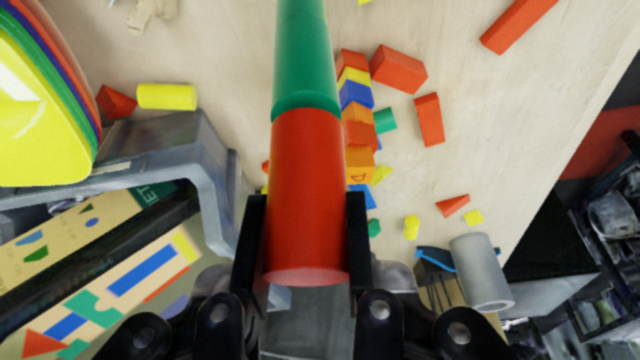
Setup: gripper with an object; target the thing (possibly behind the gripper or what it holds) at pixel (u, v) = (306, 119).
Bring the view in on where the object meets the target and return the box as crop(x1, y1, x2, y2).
crop(160, 40, 470, 350)
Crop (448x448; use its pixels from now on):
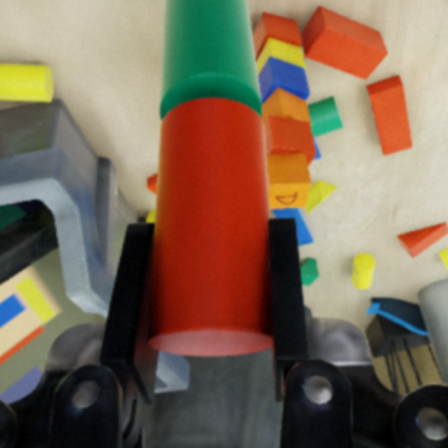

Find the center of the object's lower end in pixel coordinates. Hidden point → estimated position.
[212, 130]

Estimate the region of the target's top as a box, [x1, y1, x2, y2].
[159, 74, 262, 150]

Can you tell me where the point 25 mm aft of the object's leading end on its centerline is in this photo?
[212, 208]

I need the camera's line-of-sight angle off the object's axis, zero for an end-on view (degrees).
53.8

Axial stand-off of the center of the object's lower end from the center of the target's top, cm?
0.42 cm

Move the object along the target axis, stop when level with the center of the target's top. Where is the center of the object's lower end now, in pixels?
[212, 119]

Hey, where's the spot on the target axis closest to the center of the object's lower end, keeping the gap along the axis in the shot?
[211, 125]

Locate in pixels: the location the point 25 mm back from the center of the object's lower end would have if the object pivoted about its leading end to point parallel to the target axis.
[216, 201]

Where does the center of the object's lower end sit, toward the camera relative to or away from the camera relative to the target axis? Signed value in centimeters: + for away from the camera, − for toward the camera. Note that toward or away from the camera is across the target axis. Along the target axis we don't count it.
0.18

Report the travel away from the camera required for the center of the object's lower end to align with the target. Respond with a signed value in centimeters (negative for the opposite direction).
-0.18

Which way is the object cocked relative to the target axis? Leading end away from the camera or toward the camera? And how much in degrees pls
8.4° toward

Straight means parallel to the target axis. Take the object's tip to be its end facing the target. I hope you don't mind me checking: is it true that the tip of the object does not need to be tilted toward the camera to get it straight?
Yes
